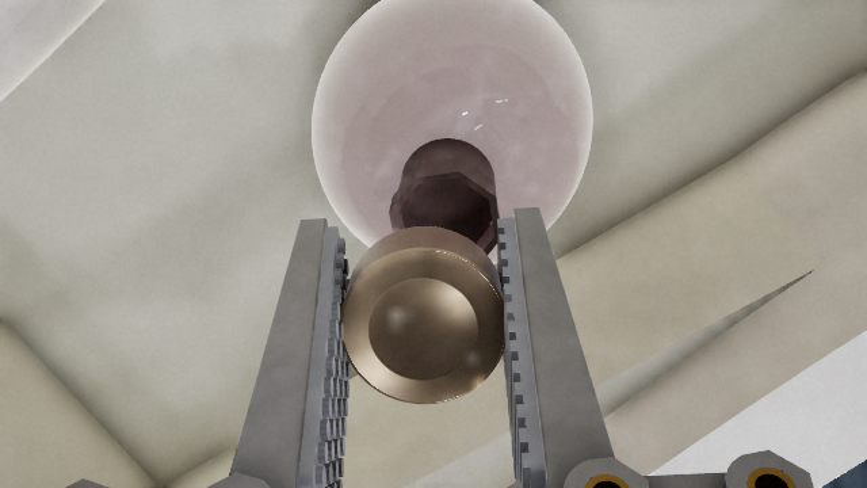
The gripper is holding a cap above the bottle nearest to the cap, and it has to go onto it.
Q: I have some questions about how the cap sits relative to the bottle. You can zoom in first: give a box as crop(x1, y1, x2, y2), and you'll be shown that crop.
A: crop(320, 60, 670, 410)
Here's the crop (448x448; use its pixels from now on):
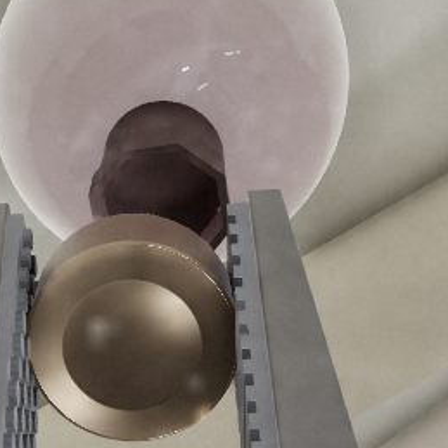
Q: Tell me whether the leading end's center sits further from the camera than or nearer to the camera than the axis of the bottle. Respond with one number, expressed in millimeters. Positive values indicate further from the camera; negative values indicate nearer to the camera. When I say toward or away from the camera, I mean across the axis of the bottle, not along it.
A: 6
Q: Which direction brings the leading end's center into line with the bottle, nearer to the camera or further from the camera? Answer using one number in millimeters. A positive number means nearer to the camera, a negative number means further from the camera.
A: 6
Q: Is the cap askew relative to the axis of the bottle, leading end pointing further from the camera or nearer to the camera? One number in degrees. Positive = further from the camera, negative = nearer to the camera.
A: 6
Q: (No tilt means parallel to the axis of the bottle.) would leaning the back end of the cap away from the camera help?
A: yes
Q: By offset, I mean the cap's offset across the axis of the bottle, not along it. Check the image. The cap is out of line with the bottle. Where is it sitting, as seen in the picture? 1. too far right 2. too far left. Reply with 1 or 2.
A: 2
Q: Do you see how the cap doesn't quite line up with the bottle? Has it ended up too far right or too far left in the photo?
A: It's ended up too far left.
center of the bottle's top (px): [160, 212]
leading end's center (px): [134, 308]
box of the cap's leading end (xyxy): [35, 211, 234, 399]
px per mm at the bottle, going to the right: 6.2
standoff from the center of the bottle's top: 22 mm
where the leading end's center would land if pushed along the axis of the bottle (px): [140, 247]
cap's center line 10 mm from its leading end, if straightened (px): [131, 340]
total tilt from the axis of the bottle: 6°
